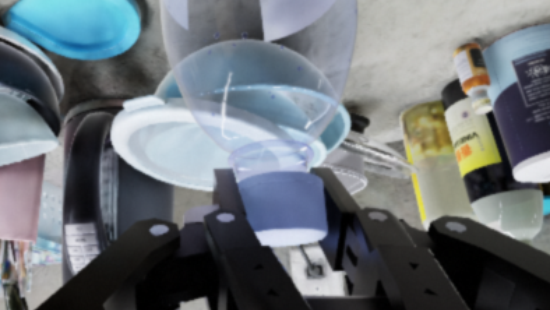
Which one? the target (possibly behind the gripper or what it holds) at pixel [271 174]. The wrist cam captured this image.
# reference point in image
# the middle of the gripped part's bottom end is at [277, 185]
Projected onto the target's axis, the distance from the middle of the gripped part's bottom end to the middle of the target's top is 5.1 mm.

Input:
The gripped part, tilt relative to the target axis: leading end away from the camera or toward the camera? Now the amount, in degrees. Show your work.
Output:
If it were straight, the gripped part would be seen about 71° from end-on
It's seen about 72° from end-on
Its tail end leans 72 - 71 = 1° away from the camera, so its leading end points toward the camera
Answer: Toward, 1°
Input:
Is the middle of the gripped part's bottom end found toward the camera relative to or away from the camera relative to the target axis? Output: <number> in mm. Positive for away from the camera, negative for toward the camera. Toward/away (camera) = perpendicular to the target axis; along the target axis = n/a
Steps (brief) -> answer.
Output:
Leading end at [277, 185], target at [271, 174]
Gap along the axis ≈ 5.1 mm
Pushed straight on, it lands at [276, 172]
Its miss has a component of 2.0 px toward the camera
Scale that way ≈ 1.01 px/mm
Offset = 2.0 / 1.01 = 2.0 mm
Answer: -2.0
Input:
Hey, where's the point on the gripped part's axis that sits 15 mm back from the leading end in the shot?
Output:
[281, 228]
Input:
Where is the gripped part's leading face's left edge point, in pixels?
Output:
[234, 189]
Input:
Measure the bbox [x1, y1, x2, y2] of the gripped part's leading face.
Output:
[234, 170, 322, 198]
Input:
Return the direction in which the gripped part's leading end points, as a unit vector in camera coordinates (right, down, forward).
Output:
[-0.01, -0.93, 0.35]
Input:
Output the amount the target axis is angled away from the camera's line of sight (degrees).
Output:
69°
